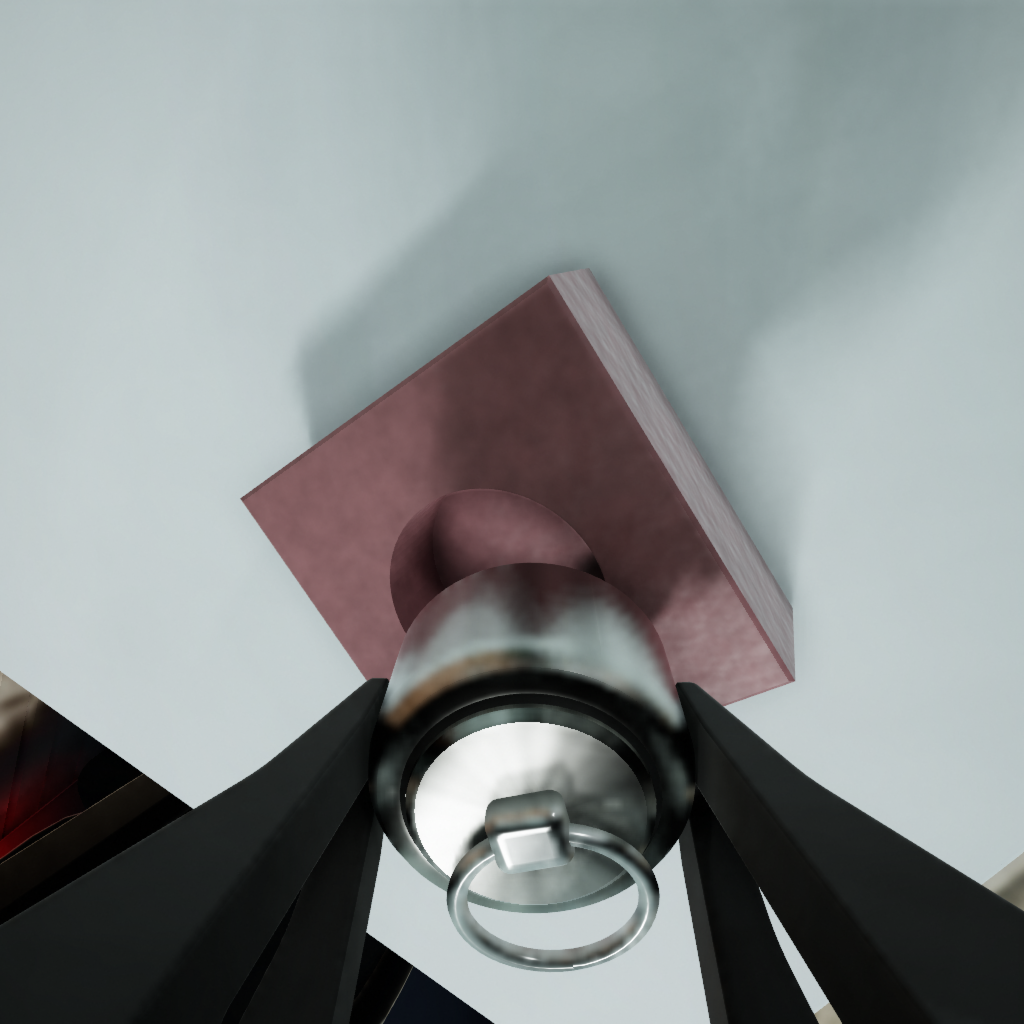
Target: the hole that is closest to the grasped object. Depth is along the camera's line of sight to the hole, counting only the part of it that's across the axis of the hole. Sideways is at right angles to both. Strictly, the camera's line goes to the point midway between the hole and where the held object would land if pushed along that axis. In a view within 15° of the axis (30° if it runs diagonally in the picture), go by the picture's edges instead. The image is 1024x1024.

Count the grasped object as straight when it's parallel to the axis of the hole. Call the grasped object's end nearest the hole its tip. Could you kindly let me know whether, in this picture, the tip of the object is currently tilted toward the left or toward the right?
The tip is tilted toward the left.

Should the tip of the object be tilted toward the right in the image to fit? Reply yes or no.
yes

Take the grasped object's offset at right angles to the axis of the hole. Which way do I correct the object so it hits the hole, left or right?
left
